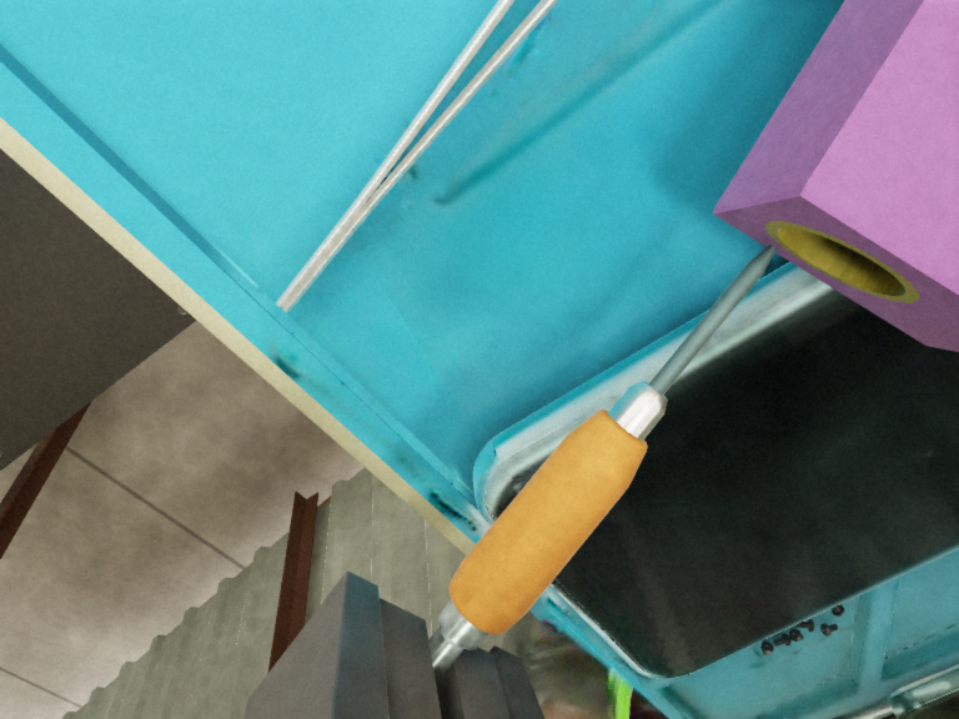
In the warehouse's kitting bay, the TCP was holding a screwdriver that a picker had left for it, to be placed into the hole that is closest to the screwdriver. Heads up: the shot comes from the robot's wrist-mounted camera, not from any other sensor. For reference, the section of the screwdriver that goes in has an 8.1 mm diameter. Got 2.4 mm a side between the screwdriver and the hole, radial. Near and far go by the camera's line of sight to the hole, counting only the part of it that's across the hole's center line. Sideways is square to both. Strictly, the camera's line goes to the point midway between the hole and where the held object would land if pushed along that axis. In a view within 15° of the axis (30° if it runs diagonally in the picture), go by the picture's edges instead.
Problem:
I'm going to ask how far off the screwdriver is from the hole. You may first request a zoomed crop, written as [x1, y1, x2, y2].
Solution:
[509, 50, 959, 500]
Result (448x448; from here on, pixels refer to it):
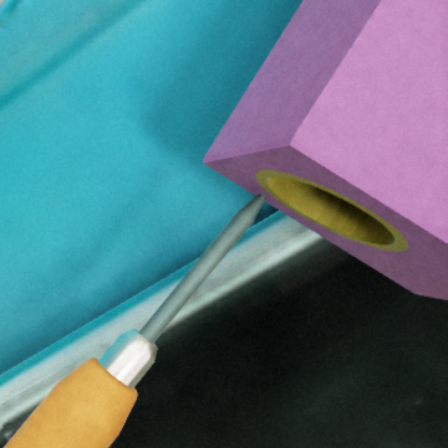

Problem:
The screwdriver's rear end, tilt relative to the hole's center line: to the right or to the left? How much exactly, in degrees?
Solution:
7 deg left

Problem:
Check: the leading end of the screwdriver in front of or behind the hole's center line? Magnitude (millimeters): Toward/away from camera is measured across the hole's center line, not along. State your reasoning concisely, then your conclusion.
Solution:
Leading end at (263, 194), hole at (328, 210)
Gap along the axis ≈ 0.3 mm
Pushed straight in, it lands at (265, 192)
Its miss has a component of 12.0 px away from the viewer
Scale that way ≈ 2.24 px/mm
Offset = 12.0 / 2.24 = 5.4 mm
Answer: 5.4 mm behind
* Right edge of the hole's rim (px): (392, 243)
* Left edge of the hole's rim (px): (266, 179)
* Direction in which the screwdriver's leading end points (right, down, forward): [0.59, -0.78, -0.17]
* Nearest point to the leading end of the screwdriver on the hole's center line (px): (326, 213)
